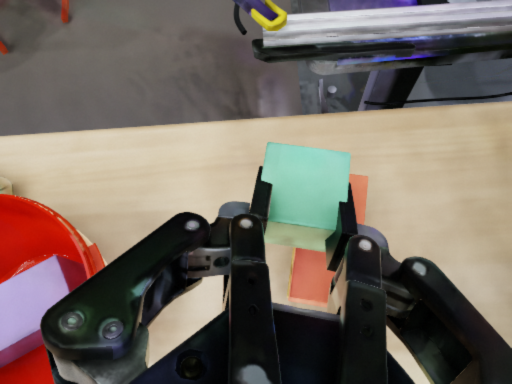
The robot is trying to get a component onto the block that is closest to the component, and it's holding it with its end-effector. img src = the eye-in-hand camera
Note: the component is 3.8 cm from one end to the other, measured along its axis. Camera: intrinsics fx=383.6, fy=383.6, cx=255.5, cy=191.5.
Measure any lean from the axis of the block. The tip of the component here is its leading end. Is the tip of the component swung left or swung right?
It's swung left.

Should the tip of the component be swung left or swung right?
It should be swung right.

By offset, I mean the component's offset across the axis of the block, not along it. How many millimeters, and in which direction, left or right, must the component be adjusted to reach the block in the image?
22 mm, right

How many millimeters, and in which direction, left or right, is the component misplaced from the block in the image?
22 mm, left

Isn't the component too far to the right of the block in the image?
No

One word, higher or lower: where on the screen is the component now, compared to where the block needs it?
higher

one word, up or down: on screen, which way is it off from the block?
up

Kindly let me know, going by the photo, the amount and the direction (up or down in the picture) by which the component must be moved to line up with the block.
Down, 5 mm
